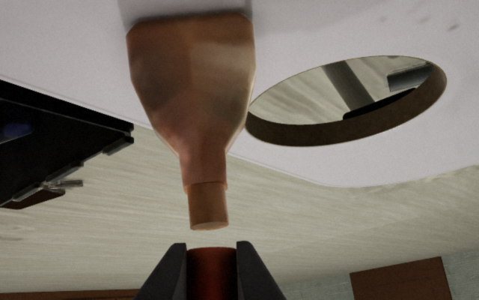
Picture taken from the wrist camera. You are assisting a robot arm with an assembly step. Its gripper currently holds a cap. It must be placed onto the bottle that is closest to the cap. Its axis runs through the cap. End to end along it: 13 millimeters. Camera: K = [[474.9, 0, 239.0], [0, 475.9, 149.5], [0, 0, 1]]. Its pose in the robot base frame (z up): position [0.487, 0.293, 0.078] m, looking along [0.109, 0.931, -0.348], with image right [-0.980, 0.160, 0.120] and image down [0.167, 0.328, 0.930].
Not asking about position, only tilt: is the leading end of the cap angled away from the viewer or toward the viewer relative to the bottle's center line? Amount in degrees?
Toward, 3°

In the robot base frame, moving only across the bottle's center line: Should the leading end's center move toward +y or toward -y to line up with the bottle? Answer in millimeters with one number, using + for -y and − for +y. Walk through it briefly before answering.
Move to the right ≈ 0.1 mm, along [-0.98, 0.20, 0.00]
Move away from the viewer ≈ 0.3 mm, along [0.20, 0.98, 0.00]
y: 0.1 × 0.2 + 0.3 × 0.98 = 0.3 mm
Final answer: -0.3

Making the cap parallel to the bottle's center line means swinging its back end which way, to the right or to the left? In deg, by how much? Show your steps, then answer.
Leading end at (211, 249)
10 mm back along its center line: (212, 294)
If it were straight, that would be at (216, 293)
The difference has a component of 3.8 px to the left
At about 4.45 px/mm, that's 3.8 / 4.45 = 0.9 mm
Its back end leans asin(0.9 / 10) = 5° that way, so its leading end points to the right
Final answer: Right, 5°

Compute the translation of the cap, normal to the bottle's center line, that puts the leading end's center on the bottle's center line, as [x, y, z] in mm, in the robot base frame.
[0.0, 0.3, 0.0]

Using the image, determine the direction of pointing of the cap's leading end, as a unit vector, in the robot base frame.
[-0.09, -0.04, -0.99]

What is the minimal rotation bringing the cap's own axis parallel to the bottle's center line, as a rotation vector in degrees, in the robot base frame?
[2, -5, 0]

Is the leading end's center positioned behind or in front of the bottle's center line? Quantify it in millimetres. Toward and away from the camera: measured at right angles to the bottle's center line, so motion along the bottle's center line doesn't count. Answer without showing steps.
In front, 0.3 mm

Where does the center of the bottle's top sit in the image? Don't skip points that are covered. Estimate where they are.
(209, 226)

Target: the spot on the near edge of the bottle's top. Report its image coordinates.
(209, 222)

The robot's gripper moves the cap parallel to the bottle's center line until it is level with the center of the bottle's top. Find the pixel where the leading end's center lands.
(209, 226)

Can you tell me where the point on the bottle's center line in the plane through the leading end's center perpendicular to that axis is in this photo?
(212, 249)

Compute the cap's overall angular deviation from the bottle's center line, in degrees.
6°
